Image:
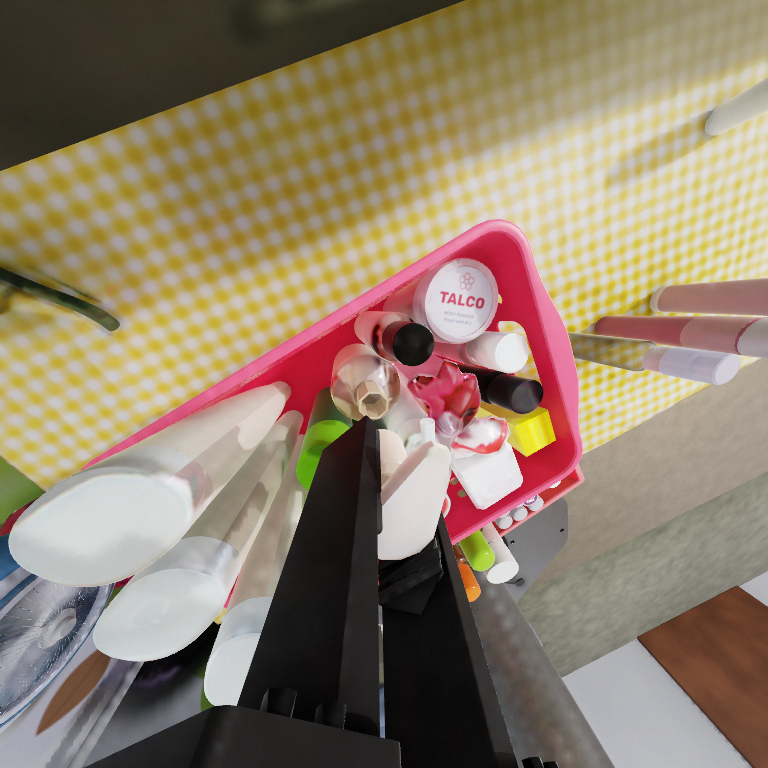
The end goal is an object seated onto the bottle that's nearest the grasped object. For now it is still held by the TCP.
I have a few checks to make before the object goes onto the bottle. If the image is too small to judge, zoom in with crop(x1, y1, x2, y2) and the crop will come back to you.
crop(260, 330, 510, 580)
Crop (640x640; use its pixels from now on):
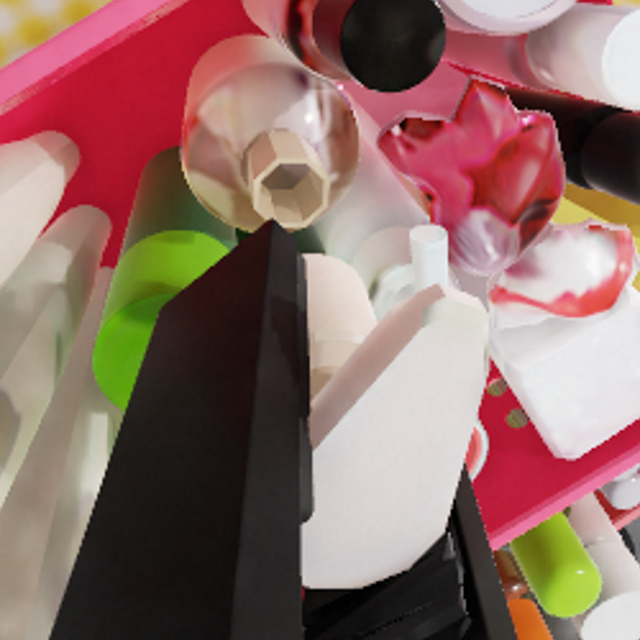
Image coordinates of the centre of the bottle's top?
(292, 192)
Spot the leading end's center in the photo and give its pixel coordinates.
(308, 304)
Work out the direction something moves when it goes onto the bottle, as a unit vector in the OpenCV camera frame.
[-0.18, -0.31, 0.93]
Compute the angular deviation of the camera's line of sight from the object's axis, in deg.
38°
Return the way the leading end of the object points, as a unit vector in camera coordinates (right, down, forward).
[-0.12, -0.38, 0.92]
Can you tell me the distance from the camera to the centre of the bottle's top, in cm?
14.9 cm
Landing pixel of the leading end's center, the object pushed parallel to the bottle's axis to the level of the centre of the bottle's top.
(286, 229)
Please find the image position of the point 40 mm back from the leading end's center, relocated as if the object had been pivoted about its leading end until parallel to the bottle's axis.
(356, 469)
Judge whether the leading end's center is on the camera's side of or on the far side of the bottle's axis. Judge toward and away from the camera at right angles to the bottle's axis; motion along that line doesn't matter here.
far side
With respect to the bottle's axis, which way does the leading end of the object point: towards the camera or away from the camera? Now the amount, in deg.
towards, 3°
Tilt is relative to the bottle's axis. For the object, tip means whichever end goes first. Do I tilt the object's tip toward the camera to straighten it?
No.
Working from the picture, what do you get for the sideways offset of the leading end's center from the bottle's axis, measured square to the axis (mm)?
10 mm
